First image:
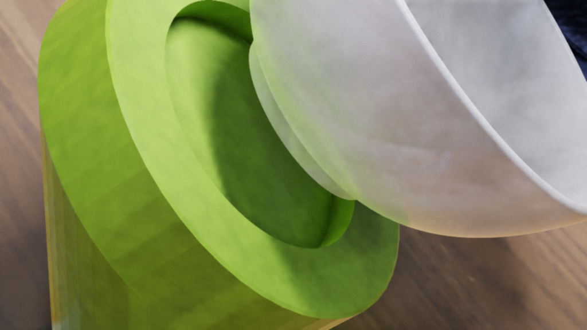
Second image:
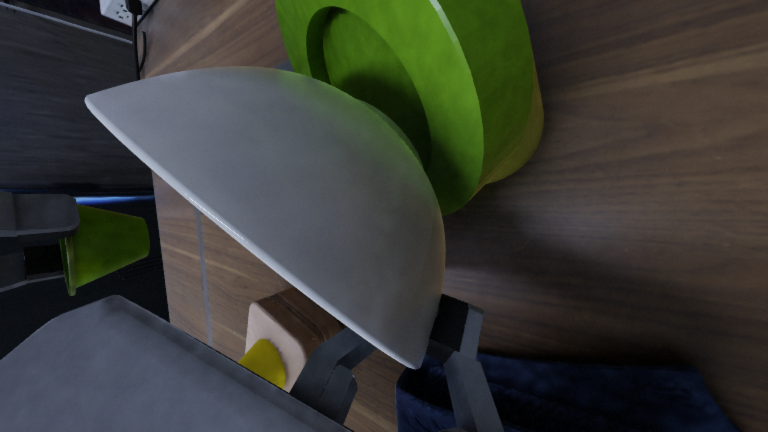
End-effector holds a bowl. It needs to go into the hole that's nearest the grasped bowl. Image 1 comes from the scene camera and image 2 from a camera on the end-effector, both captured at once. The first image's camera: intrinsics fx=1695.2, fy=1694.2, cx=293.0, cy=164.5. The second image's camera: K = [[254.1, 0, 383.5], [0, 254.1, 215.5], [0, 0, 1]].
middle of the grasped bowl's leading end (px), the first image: (309, 117)
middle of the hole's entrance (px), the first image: (264, 121)
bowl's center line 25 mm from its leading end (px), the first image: (374, 75)
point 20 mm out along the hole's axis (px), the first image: (314, 90)
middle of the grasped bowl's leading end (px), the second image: (375, 151)
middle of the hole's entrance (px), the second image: (364, 113)
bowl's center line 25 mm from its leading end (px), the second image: (342, 185)
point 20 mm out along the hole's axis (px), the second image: (331, 136)
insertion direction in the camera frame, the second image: [0.71, -0.63, 0.30]
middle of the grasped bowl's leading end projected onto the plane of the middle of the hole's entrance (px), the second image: (382, 146)
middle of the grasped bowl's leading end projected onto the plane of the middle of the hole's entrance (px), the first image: (298, 124)

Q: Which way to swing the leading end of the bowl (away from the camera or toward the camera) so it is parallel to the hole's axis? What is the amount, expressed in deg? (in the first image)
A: away, 8°

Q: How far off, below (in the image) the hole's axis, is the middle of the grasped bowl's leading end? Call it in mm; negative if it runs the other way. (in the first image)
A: +6.0

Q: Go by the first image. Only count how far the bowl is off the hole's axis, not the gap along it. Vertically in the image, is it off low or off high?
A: Low

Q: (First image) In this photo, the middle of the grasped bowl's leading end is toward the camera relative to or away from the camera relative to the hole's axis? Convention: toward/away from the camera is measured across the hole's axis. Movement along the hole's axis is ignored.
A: away

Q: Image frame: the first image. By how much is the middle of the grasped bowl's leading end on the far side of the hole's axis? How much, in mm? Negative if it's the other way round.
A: +16.6

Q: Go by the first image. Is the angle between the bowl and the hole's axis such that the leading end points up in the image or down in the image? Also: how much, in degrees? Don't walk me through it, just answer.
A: down, 1°

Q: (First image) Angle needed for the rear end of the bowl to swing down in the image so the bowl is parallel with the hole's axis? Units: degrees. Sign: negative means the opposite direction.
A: +1
